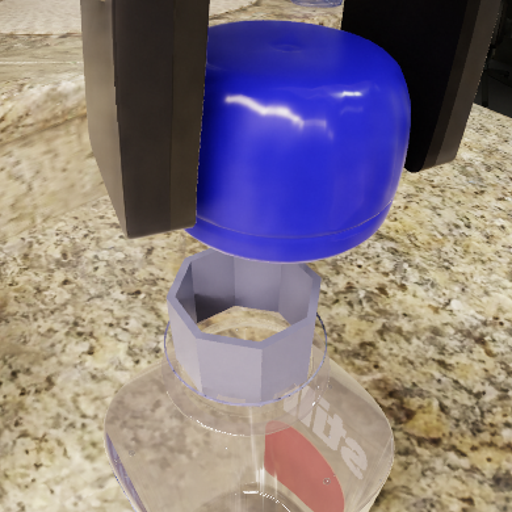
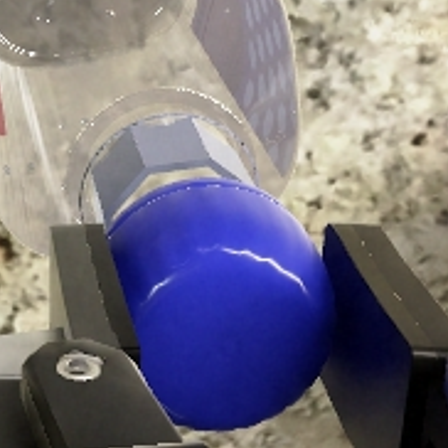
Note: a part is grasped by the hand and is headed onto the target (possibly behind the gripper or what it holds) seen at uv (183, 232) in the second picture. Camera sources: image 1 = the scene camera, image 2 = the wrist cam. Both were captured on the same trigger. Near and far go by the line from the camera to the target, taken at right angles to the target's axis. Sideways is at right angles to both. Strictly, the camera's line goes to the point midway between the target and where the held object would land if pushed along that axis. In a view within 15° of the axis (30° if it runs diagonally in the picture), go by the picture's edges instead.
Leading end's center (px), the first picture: [275, 190]
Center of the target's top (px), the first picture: [245, 287]
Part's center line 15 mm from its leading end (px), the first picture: [284, 88]
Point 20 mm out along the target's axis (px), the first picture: [245, 187]
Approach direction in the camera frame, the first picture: [-0.04, 0.84, 0.54]
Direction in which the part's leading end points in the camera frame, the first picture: [-0.07, 0.82, 0.56]
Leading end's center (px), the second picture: [197, 273]
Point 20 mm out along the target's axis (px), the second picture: [208, 296]
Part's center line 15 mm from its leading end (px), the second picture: [218, 326]
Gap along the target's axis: 21.8 mm
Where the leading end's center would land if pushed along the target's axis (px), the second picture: [171, 206]
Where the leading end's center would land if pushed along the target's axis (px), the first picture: [270, 302]
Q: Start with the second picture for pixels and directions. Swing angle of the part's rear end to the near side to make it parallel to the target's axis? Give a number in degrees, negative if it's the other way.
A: -2.2
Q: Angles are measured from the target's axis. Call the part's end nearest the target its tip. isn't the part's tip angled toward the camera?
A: no
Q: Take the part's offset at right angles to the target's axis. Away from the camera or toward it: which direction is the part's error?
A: Toward the camera.
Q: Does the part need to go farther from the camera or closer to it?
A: Farther from the camera, by 5.2 mm.
